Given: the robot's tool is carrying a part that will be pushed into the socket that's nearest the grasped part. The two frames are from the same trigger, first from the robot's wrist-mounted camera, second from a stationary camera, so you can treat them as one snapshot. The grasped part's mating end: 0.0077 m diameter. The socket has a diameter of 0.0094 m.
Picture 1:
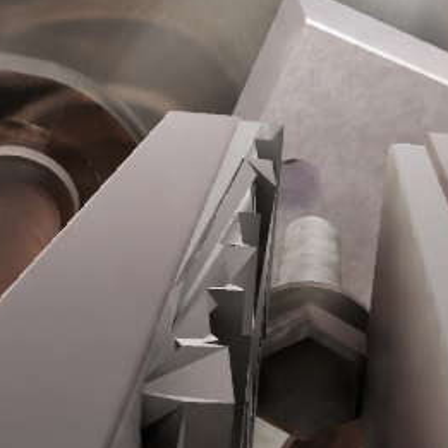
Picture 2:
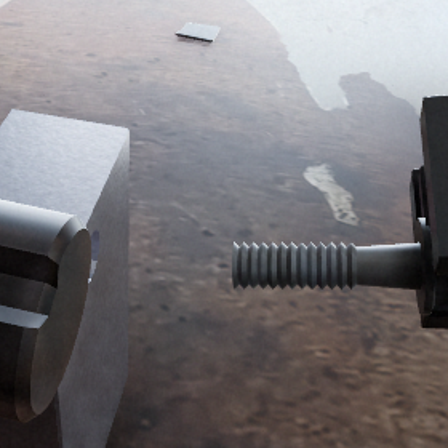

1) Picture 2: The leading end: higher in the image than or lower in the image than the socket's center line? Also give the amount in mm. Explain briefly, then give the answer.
Leading end at (234, 265), socket at (91, 257)
Gap along the axis ≈ 24.0 mm
Pushed straight in, it lands at (96, 240)
Its miss has a component of 17.4 px up in the image
Scale that way ≈ 5.96 px/mm
Offset = 17.4 / 5.96 = 2.9 mm
Answer: higher, 2.9 mm
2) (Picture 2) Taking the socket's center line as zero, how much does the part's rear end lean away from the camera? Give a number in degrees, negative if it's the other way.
-4
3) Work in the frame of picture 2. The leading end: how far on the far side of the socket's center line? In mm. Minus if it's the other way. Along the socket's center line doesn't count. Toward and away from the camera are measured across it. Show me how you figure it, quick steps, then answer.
Picture 2: leading end at (234, 265), socket at (91, 257)
Picture 1: leading end at (310, 243), socket at (294, 186)
Let g be the gap along the axis, d the offset away from picture 2's camera, and s the offset downward in picture 2
s ≈ -2.9 mm
In picture 2 it looks 23.5 mm out along the axis: 0.97 g + 0.23 d = 23.5
In picture 1 it looks 0.5 mm across the axis (right is positive): 0.99 d + 0.13 s = 0.5
Solving: g = 24.0 mm, d = 0.9 mm
Answer: +0.9
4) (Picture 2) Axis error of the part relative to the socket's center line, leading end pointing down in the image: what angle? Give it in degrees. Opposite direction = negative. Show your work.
Leading end at (234, 265)
30 mm back along its center line: (419, 266)
If it were straight, that would be at (415, 298)
The difference has a component of 31.9 px up in the image
At about 6.2 px/mm, that's 31.9 / 6.2 = 5.1 mm
Its rear end leans asin(5.1 / 30) = 10° that way, so its leading end points down in the image
Answer: +10
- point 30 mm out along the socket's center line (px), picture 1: (316, 287)
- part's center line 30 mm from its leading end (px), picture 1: (307, 351)
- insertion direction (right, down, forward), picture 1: [-0.10, -0.52, 0.85]
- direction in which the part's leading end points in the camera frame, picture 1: [0.02, -0.40, 0.92]
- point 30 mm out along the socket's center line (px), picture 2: (267, 289)
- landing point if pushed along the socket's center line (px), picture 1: (293, 168)
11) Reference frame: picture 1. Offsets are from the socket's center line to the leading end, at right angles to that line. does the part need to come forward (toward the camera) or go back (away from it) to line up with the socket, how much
back, 3.0 mm
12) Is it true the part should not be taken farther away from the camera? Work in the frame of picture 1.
No
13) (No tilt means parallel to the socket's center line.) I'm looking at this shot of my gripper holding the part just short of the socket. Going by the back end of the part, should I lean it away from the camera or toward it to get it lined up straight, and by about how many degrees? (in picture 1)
Away from the camera, 9°
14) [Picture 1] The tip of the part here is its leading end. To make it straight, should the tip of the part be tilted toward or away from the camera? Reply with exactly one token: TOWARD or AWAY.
TOWARD
